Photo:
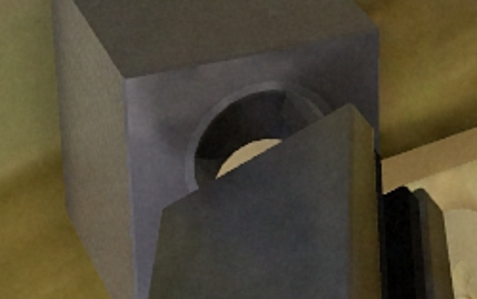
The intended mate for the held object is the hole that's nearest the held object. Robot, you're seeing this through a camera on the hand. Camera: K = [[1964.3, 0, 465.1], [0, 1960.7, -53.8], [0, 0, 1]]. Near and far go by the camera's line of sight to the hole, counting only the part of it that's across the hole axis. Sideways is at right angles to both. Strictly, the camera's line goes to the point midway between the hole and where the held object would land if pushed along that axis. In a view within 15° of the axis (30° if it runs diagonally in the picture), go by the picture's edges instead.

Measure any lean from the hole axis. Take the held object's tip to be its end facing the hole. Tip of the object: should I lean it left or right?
Right.
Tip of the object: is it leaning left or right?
Left.
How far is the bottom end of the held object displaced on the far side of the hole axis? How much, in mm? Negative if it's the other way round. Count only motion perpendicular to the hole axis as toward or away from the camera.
0.8
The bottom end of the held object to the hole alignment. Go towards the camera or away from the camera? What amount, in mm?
Towards, 0.8 mm
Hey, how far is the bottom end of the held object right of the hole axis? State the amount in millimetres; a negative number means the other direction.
-2.4
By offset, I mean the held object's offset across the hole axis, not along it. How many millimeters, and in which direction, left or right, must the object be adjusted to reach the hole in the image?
2.4 mm, right
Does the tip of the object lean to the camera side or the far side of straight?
It leans to the far side, by 7°.
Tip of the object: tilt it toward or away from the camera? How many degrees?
Toward, 7°
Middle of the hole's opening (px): (263, 154)
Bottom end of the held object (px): (263, 193)
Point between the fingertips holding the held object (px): (303, 216)
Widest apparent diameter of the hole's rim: 144 px
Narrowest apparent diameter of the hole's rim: 117 px
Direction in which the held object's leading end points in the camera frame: [-0.50, -0.18, 0.85]
